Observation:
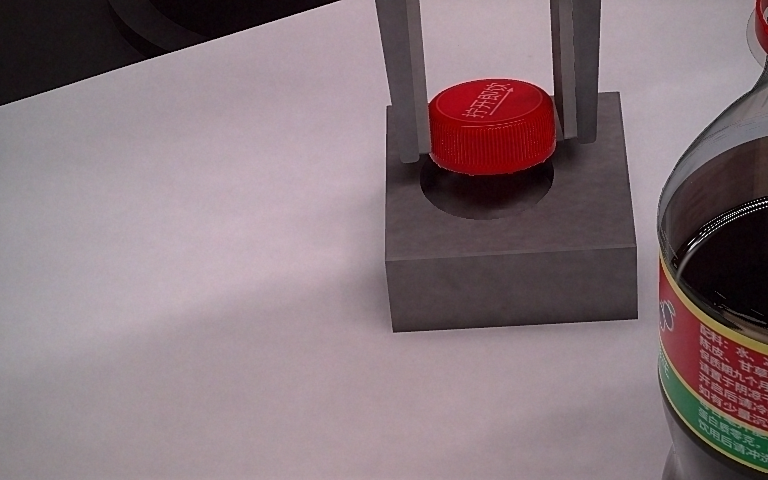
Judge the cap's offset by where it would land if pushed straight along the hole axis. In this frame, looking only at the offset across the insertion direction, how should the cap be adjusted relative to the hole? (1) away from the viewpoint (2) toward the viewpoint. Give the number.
2

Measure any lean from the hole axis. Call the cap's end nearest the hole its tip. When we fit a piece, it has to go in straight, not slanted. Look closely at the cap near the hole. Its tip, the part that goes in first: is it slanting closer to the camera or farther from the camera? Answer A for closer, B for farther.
A

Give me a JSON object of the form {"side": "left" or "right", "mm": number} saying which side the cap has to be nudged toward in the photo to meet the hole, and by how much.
{"side": "left", "mm": 1.7}

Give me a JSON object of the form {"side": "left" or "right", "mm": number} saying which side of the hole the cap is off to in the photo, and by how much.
{"side": "right", "mm": 1.7}
